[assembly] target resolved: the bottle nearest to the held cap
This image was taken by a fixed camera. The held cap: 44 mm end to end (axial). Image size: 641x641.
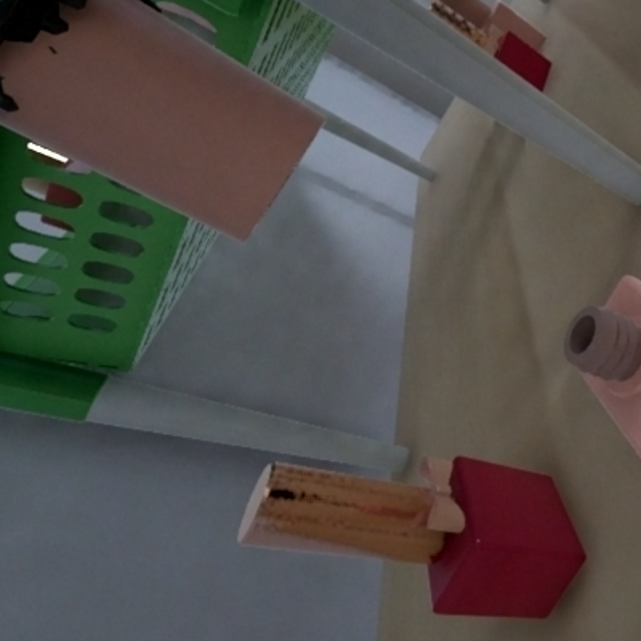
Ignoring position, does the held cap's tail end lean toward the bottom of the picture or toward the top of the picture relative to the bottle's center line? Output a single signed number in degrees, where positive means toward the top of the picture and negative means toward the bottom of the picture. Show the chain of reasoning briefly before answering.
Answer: Leading end at (286, 180)
20 mm back along its center line: (69, 59)
If it were straight, that would be at (58, 78)
The difference has a component of 21.7 px toward the top of the picture
At about 10.54 px/mm, that's 21.7 / 10.54 = 2.1 mm
Its tail end leans asin(2.1 / 20) = 6° that way, so its leading end points toward the bottom of the picture
Answer: 6
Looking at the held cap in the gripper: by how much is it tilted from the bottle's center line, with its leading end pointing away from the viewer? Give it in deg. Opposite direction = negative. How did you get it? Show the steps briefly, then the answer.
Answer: If it were straight, the held cap would be seen about 91° from end-on
It's seen about 91° from end-on
Its tail end leans 91 - 91 = 0°
Answer: 0
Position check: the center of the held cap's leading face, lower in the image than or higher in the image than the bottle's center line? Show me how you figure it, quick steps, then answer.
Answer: Leading end at (286, 180), bottle at (582, 334)
Gap along the axis ≈ 45.6 mm
Pushed straight on, it lands at (589, 315)
Its miss has a component of 20.2 px toward the top of the picture
Scale that way ≈ 6.17 px/mm
Offset = 20.2 / 6.17 = 3.3 mm
Answer: higher
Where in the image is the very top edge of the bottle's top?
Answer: (594, 305)
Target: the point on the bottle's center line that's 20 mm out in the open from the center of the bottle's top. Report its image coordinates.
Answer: (472, 288)
